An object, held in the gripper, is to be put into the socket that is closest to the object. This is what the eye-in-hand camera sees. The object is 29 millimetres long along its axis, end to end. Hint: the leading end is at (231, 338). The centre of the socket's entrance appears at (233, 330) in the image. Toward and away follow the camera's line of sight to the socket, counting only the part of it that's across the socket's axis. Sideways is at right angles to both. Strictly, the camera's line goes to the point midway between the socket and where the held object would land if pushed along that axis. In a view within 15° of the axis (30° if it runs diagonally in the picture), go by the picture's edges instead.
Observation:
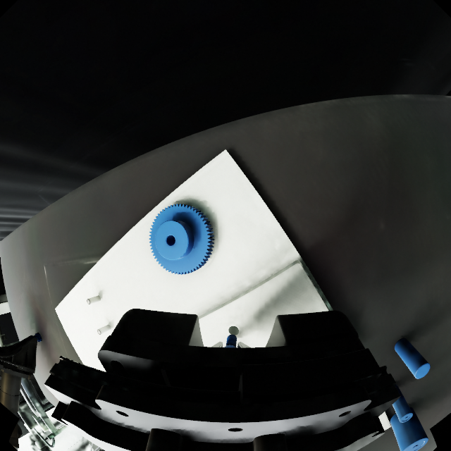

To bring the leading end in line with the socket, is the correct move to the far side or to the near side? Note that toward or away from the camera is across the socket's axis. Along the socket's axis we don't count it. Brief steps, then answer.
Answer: Leading end at (231, 338), socket at (233, 330)
Gap along the axis ≈ 3.5 mm
Pushed straight in, it lands at (233, 336)
Its miss has a component of 5.2 px to the far side
Scale that way ≈ 0.98 px/mm
Offset = 5.2 / 0.98 = 5.3 mm
=> near side

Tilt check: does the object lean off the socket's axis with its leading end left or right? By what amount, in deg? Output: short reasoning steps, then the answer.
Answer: Leading end at (231, 338)
10 mm back along its center line: (231, 344)
If it were straight, that would be at (228, 344)
The difference has a component of 2.5 px right
At about 1.26 px/mm, that's 2.5 / 1.26 = 2.0 mm
Its rear end leans asin(2.0 / 10) = 12° that way, so its leading end points left
=> 12° left

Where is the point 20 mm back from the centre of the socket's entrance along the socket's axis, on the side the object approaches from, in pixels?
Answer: (226, 342)

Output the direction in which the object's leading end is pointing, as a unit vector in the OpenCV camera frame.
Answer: [0.08, -0.01, 1.00]

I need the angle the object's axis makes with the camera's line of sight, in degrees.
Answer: 31

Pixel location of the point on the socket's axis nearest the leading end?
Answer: (232, 332)
